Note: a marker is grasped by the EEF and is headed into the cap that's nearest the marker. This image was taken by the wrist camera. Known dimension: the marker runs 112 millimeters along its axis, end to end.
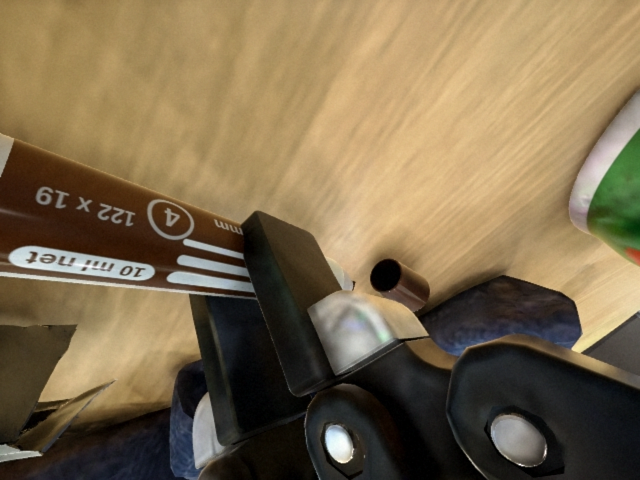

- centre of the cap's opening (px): (385, 275)
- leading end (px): (354, 286)
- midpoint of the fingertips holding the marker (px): (253, 256)
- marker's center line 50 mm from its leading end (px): (261, 264)
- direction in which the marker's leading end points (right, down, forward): [0.58, 0.25, 0.77]
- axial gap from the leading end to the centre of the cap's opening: 0.0102 m
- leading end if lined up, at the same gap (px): (372, 266)
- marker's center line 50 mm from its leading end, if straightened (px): (254, 230)
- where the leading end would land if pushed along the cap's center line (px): (368, 294)
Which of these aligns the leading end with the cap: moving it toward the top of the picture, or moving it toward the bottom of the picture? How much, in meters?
up, 0.0107 m
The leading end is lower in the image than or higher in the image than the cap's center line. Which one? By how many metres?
lower, 0.0107 m
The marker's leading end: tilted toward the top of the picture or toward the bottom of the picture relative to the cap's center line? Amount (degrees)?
up, 7°
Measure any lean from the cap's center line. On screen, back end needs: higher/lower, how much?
Higher, 7°
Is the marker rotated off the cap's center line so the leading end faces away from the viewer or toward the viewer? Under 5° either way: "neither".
away
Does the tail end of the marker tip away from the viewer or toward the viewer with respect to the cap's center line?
toward
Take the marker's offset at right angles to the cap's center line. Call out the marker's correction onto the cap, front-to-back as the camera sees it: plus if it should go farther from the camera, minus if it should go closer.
-2.5 mm
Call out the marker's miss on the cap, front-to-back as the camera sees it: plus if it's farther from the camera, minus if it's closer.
+2.5 mm
